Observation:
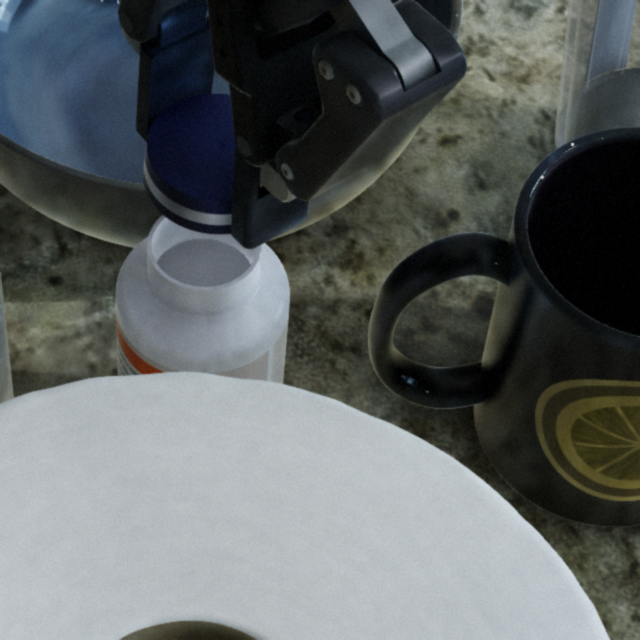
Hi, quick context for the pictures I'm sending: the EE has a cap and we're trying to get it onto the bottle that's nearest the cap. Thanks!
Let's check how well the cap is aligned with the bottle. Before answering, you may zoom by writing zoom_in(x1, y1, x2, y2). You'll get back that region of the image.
zoom_in(140, 60, 380, 300)
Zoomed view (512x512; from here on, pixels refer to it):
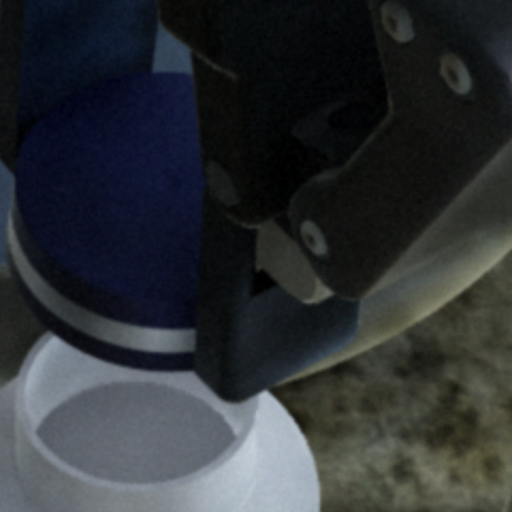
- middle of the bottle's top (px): (137, 395)
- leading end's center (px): (163, 252)
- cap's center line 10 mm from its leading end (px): (167, 201)
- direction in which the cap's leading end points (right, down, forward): [-0.09, 0.59, 0.80]
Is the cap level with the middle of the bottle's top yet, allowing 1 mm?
no
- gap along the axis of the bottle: 18.5 mm
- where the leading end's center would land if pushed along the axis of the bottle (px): (160, 344)
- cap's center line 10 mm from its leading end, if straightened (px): (164, 201)
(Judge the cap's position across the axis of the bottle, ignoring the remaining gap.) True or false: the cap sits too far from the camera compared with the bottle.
True
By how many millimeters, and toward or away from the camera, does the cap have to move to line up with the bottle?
8.7 mm toward the camera.
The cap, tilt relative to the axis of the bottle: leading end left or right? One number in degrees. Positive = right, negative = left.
-2
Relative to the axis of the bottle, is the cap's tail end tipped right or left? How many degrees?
2° right
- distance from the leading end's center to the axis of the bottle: 9.2 mm
